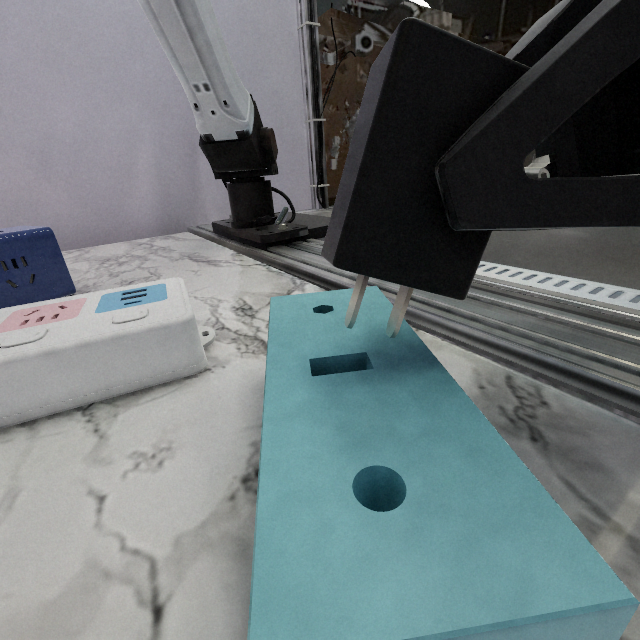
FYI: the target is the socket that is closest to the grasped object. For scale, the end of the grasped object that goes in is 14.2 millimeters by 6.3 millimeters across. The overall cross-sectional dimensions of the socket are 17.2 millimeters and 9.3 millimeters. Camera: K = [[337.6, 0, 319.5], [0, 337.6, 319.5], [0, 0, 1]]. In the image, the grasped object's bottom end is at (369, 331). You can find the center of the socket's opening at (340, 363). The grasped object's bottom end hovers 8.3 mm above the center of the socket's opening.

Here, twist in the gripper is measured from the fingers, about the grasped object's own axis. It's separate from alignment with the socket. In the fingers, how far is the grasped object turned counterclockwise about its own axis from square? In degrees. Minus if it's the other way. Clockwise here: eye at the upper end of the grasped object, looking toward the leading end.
1
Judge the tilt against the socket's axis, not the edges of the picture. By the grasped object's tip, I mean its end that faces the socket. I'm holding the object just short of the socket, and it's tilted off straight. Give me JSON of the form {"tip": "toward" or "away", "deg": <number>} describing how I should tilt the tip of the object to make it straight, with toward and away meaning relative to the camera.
{"tip": "away", "deg": 11}
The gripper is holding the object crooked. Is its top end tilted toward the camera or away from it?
away
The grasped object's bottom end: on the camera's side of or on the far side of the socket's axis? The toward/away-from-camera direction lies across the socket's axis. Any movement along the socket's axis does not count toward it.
Far side
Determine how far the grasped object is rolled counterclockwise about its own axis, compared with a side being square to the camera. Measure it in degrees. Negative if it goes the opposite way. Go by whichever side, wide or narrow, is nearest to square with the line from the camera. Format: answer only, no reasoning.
21
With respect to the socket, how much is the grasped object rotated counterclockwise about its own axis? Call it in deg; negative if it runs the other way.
1
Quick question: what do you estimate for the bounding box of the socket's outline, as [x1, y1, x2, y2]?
[309, 352, 374, 376]
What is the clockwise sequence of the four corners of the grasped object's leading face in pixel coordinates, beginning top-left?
(343, 323), (389, 333), (395, 340), (347, 329)
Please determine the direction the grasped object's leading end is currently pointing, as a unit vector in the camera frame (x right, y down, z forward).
[-0.26, 0.93, 0.26]
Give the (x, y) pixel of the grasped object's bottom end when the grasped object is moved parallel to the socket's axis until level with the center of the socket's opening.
(369, 357)
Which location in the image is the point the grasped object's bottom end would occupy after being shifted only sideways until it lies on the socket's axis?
(338, 337)
